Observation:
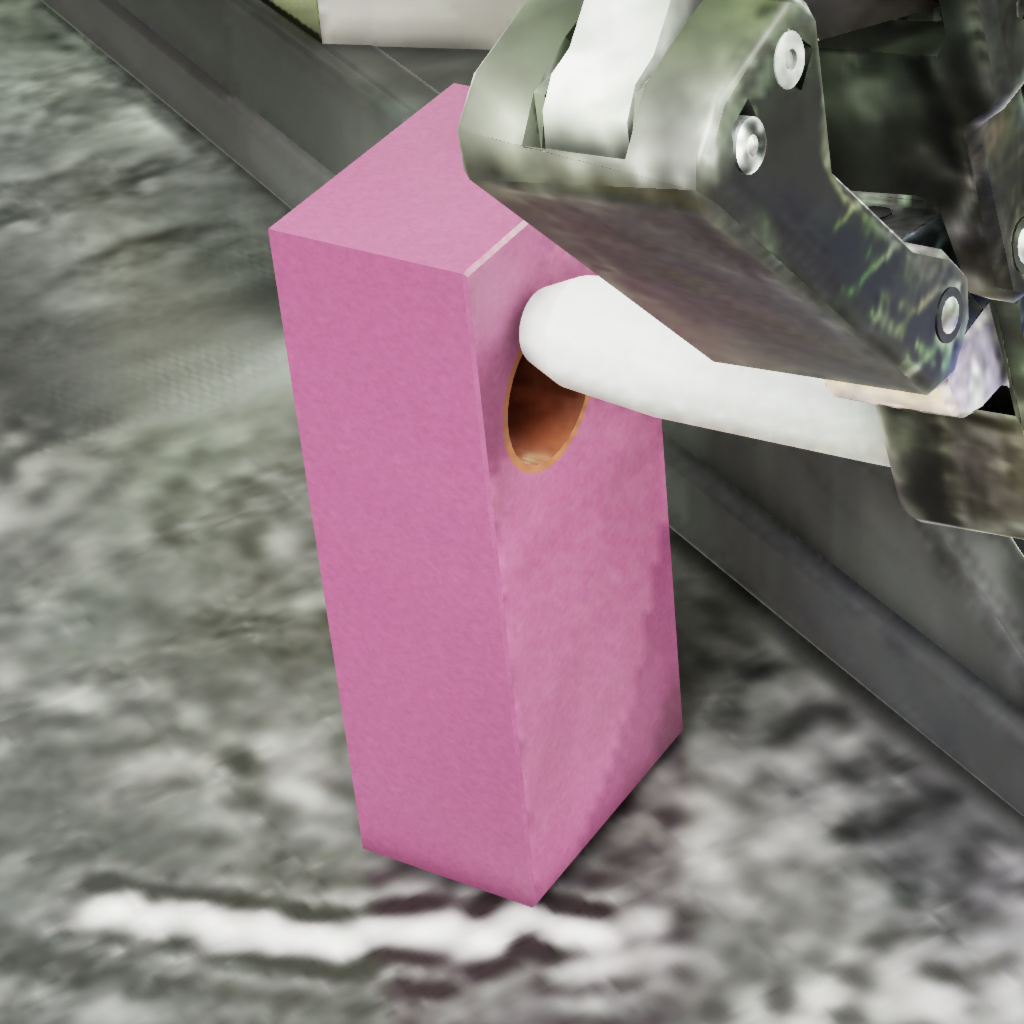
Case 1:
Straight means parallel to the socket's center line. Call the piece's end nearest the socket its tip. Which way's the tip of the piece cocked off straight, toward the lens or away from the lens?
Away
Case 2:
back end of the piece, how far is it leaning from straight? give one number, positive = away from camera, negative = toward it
-4°
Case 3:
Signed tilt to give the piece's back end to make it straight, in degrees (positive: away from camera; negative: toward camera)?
+4°
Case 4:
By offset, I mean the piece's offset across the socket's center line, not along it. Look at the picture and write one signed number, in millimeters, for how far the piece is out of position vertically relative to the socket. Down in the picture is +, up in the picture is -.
-8.2 mm
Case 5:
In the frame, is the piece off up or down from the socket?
up
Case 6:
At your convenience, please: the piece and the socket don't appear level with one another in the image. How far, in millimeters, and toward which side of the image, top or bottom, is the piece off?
Toward the top, 8.2 mm
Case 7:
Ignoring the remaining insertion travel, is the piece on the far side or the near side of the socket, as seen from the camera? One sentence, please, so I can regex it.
It is on the near side.
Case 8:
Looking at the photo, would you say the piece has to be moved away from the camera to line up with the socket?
Yes
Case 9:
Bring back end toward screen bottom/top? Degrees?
Toward screen bottom, 3°
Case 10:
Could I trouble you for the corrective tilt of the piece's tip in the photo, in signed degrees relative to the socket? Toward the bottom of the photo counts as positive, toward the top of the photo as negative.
-3°
